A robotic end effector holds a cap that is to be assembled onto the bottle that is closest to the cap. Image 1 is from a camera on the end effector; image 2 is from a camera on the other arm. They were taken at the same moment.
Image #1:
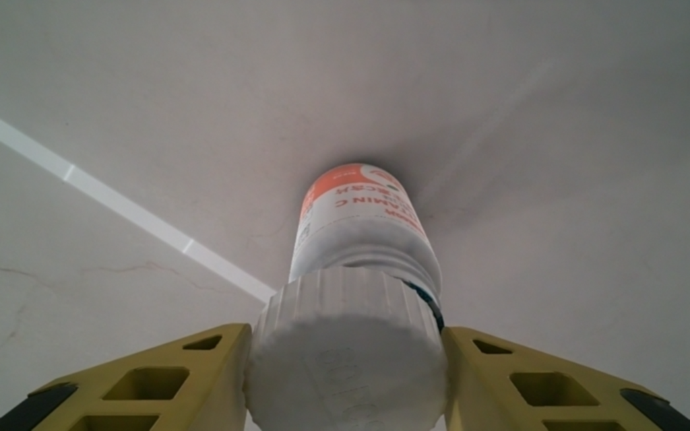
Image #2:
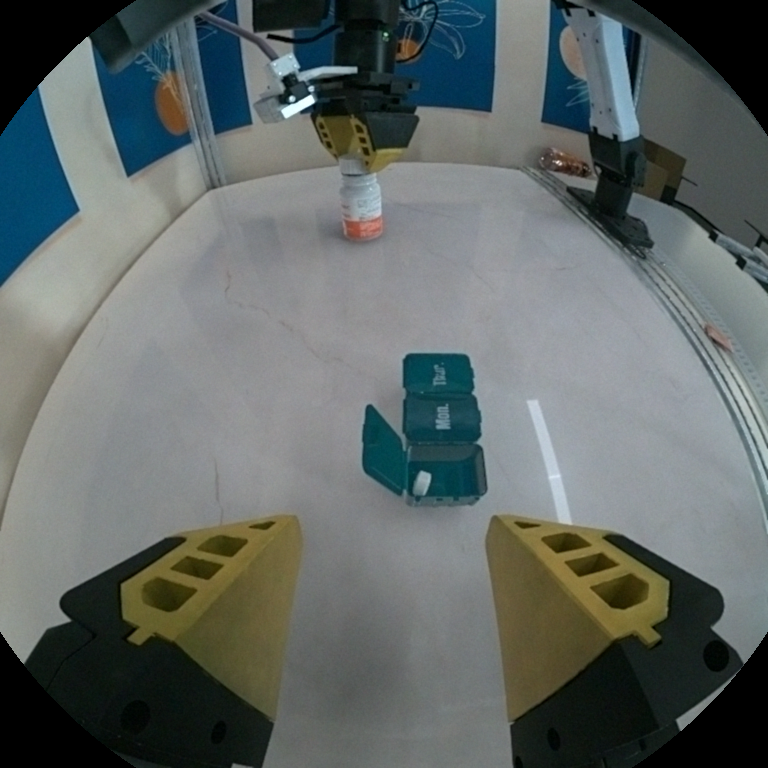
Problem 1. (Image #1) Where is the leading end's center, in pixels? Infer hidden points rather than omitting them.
(345, 343)
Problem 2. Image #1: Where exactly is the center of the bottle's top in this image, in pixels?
(371, 339)
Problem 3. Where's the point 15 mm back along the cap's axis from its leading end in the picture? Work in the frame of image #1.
(347, 396)
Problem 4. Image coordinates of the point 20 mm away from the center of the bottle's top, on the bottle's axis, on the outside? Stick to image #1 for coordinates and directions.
(380, 407)
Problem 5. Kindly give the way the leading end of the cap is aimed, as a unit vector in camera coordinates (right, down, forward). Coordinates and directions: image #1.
[-0.02, -0.42, 0.91]
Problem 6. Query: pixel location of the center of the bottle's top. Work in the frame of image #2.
(358, 170)
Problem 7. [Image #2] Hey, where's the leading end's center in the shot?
(360, 169)
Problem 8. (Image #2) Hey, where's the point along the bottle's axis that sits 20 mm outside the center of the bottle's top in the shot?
(356, 153)
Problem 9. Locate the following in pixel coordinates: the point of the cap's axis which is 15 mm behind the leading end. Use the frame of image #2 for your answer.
(359, 155)
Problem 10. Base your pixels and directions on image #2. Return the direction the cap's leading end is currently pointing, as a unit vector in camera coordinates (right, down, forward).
[0.01, 0.60, 0.80]
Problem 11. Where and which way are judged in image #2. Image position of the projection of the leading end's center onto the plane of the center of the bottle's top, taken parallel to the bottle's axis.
(360, 172)
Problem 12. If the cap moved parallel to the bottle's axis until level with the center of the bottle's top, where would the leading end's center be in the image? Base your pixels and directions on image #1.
(345, 334)
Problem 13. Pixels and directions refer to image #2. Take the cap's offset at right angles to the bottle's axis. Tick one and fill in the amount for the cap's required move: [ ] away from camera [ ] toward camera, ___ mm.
Away from camera, 6.1 mm
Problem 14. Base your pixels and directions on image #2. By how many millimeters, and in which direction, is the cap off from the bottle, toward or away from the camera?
6.1 mm toward the camera
